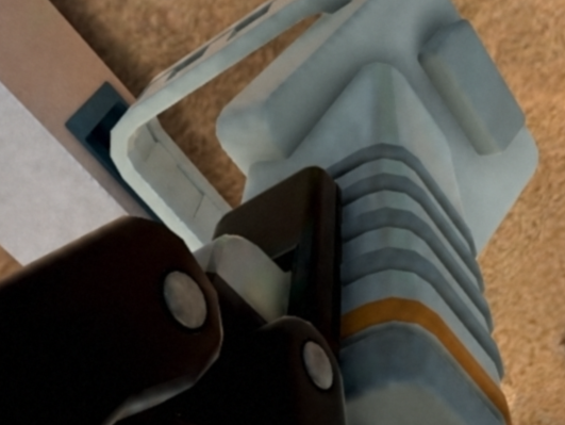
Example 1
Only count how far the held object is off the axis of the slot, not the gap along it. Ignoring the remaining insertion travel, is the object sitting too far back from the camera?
No.
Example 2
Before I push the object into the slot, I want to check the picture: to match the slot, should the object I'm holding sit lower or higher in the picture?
higher
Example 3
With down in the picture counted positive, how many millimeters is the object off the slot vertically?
2 mm
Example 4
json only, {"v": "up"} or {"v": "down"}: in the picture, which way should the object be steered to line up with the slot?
{"v": "up"}
